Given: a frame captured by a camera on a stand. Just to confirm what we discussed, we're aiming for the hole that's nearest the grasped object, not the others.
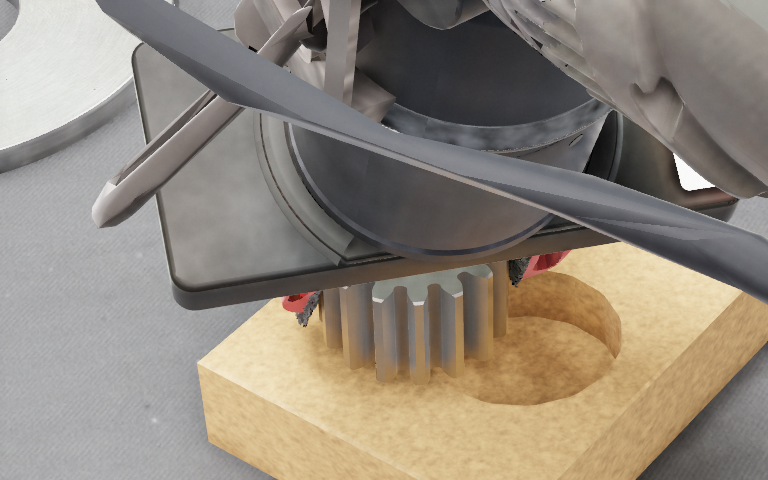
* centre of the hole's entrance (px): (520,334)
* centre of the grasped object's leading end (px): (414,318)
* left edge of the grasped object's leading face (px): (319,321)
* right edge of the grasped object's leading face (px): (509,315)
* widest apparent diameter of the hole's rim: 203 px
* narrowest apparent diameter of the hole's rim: 137 px
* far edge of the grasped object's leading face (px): (412,253)
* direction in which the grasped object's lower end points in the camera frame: [0.03, 0.74, 0.68]
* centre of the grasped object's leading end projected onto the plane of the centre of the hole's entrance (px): (416,344)
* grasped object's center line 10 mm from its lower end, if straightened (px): (412,285)
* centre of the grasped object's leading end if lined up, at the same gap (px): (519,308)
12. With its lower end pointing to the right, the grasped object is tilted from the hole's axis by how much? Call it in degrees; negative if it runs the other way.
-1
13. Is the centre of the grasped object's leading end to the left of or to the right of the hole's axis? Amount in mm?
23.5 mm left
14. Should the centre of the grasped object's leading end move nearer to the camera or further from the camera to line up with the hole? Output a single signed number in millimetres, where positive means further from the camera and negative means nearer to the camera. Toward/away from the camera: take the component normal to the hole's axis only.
+1.6
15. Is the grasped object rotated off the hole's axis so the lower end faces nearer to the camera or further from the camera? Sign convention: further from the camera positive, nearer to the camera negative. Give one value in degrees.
+2
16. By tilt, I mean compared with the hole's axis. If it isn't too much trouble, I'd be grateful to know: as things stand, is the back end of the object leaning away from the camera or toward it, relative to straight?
Toward
